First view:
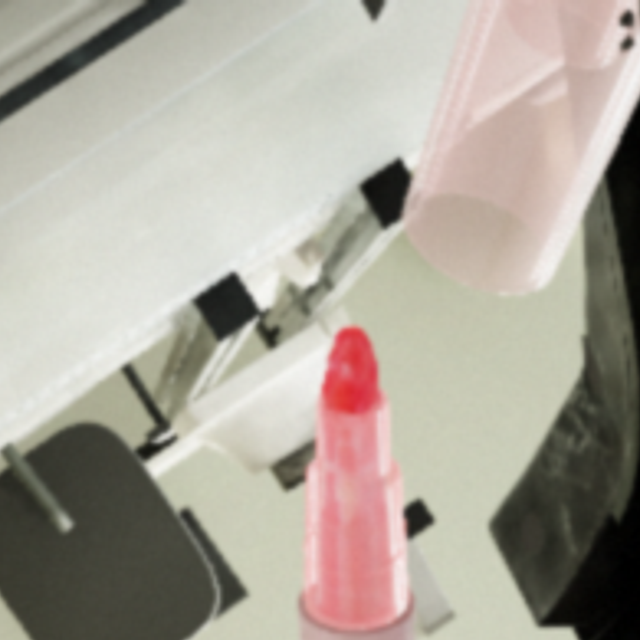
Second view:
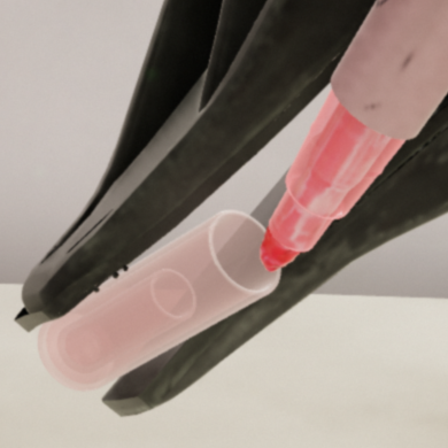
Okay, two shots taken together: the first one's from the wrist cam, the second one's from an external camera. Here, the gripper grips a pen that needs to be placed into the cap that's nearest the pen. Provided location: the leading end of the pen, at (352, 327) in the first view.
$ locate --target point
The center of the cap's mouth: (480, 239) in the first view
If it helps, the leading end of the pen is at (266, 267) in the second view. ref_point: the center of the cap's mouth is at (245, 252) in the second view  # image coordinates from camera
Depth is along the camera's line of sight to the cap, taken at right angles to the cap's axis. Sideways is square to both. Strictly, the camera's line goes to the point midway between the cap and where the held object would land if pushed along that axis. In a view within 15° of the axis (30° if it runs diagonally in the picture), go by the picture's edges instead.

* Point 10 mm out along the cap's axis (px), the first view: (438, 343)
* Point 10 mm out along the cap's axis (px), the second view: (296, 223)
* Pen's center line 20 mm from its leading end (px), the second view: (344, 147)
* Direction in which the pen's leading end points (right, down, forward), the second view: [-0.55, 0.64, 0.54]
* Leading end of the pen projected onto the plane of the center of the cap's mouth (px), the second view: (222, 291)
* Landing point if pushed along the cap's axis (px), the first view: (382, 234)

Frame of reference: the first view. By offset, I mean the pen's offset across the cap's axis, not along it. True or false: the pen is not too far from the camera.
True

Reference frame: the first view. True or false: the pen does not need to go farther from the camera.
False

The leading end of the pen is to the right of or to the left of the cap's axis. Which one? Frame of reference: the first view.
Left

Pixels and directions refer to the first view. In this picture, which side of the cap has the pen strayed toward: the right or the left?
It has strayed toward the left.

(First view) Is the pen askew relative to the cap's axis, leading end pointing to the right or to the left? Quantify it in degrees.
19° left

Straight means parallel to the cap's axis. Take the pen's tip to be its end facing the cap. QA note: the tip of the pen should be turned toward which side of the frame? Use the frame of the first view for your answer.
Right

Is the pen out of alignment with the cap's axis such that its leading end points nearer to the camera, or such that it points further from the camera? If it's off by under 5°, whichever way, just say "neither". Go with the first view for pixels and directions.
Further

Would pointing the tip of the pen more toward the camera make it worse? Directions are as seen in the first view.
No

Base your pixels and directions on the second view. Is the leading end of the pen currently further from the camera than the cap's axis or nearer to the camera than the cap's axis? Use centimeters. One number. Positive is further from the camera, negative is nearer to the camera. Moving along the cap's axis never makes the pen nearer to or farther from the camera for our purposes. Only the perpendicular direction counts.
-0.77

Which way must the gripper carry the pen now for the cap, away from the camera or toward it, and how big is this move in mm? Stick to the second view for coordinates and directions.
Away from the camera, 7.7 mm.
